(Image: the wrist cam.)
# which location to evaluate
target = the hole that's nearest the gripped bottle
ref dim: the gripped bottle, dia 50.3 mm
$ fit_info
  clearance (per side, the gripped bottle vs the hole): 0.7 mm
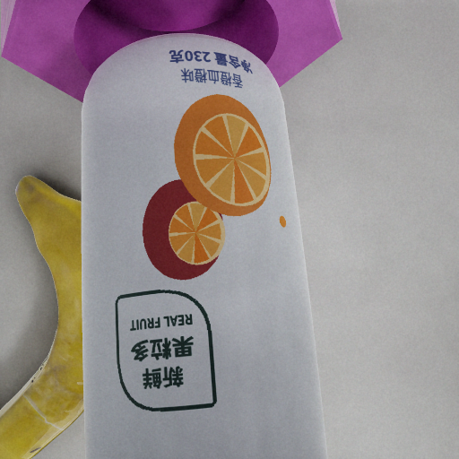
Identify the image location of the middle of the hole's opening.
(179, 49)
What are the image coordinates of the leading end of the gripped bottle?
(183, 86)
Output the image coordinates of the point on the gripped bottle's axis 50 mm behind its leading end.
(196, 275)
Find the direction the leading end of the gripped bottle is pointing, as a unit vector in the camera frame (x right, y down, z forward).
[-0.09, -0.96, 0.26]
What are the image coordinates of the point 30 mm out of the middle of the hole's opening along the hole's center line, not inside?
(191, 157)
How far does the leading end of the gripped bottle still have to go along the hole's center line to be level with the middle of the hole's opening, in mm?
9.0 mm
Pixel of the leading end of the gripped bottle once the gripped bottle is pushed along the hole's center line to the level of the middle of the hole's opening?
(179, 56)
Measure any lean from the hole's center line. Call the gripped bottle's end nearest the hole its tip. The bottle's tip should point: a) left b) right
a
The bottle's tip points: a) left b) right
b
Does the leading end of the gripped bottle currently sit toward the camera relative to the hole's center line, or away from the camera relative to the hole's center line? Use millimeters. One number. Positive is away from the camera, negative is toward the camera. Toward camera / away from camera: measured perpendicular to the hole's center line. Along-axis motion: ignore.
2.8
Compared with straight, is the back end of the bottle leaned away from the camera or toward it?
Toward the camera
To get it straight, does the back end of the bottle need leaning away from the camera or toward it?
Away from the camera
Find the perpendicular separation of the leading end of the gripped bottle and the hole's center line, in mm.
2.8 mm
